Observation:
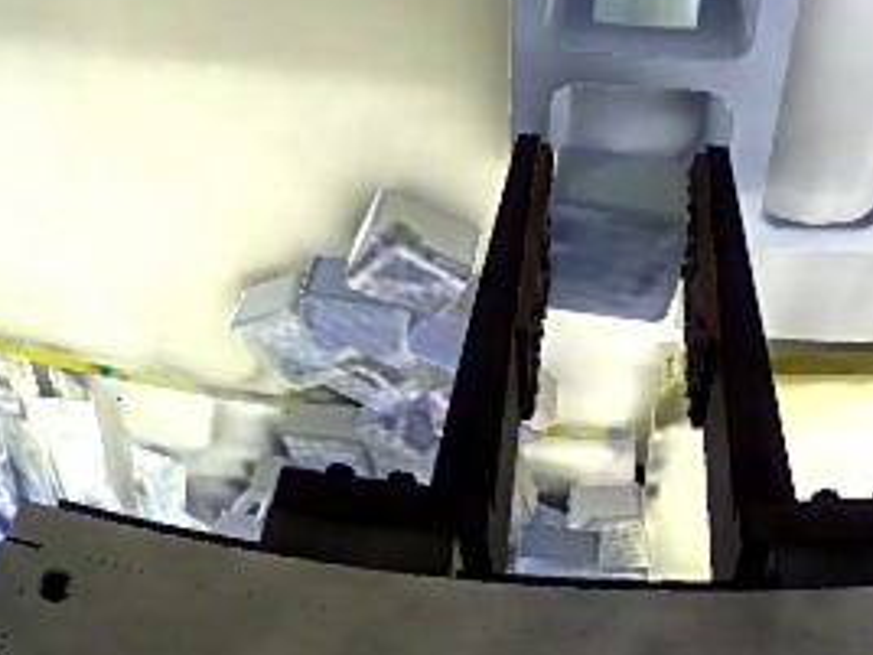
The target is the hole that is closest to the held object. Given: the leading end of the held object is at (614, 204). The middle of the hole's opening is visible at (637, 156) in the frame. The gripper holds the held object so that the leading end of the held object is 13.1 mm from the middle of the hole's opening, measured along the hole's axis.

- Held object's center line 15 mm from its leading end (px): (611, 260)
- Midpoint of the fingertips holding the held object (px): (619, 195)
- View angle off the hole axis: 41 degrees
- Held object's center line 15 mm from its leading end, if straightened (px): (611, 258)
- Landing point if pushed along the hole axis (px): (616, 162)
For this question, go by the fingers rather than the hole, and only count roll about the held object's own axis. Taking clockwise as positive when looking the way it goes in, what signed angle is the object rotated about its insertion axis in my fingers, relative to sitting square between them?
7°
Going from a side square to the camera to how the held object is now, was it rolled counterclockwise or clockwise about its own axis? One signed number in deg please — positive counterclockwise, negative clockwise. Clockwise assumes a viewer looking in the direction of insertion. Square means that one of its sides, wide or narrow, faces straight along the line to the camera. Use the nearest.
-8
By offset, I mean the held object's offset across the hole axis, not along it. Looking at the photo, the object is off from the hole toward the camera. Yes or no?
No
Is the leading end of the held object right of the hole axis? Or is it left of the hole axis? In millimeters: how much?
Left, 4.3 mm
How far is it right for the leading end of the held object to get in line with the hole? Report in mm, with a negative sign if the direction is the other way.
+4.3
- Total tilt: 3 degrees
